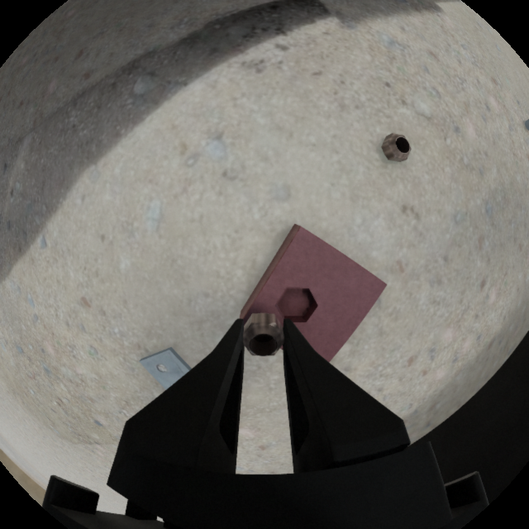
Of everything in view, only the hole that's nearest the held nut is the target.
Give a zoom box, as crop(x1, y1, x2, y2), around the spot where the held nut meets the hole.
crop(150, 230, 350, 430)
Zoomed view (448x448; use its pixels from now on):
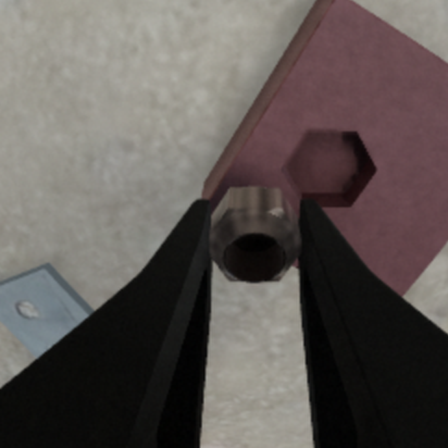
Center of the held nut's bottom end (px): [254, 221]
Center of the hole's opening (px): [329, 170]
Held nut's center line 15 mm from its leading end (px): [254, 257]
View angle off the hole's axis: 25.0°
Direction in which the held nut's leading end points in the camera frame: [-0.01, -0.25, 0.97]
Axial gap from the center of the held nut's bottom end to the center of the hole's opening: 24 mm
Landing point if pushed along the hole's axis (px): [254, 179]
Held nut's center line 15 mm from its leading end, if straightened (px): [254, 256]
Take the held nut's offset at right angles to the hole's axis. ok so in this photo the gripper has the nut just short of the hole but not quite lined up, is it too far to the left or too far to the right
too far to the left
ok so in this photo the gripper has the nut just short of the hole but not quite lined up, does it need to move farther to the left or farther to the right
farther to the right
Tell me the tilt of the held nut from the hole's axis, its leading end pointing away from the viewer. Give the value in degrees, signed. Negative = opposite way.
-1.2
